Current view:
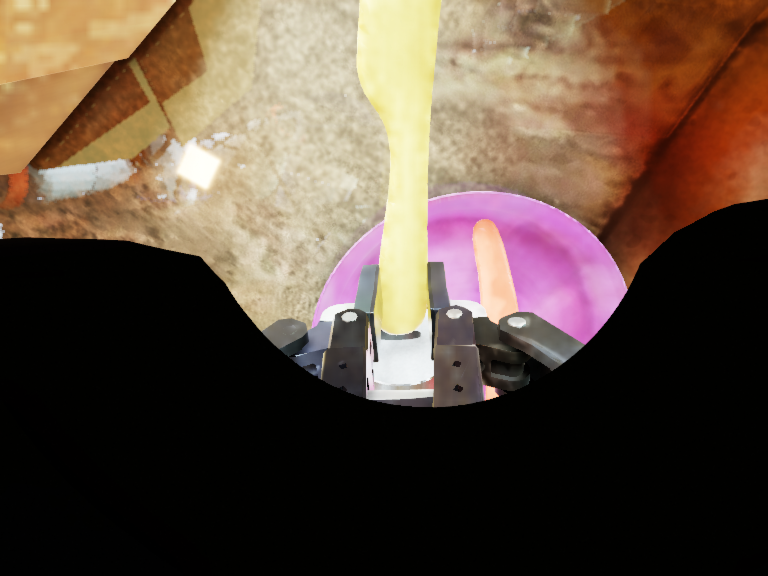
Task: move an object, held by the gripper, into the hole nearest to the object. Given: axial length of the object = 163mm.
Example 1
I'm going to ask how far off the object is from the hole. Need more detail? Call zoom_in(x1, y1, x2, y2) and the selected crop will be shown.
zoom_in(290, 160, 540, 410)
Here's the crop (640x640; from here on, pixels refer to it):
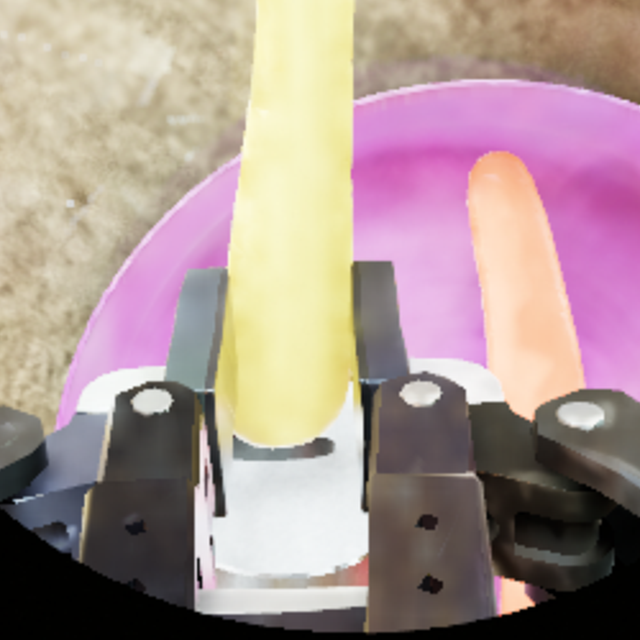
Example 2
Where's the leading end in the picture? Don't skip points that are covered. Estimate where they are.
(281, 444)
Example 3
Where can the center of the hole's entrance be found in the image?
(274, 447)
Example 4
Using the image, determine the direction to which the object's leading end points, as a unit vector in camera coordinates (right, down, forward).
[0.02, 0.74, 0.67]
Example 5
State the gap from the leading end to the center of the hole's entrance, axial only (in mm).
13.2 mm
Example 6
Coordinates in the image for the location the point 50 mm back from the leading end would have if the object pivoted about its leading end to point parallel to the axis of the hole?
(307, 228)
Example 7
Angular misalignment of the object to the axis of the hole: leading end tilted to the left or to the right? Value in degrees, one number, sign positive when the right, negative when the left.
+4
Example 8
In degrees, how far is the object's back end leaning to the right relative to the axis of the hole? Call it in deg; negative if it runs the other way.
-4
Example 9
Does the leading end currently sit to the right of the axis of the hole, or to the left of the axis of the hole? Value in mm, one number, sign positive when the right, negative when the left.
+1.3
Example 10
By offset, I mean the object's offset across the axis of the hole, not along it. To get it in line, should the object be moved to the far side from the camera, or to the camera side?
To the far side from the camera, 9.9 mm.
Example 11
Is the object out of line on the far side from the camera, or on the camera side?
On the camera side, 9.9 mm.
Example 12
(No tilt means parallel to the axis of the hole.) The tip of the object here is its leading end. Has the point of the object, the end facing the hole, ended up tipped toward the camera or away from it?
Toward the camera
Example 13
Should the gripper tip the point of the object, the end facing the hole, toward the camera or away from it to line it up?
Away from it
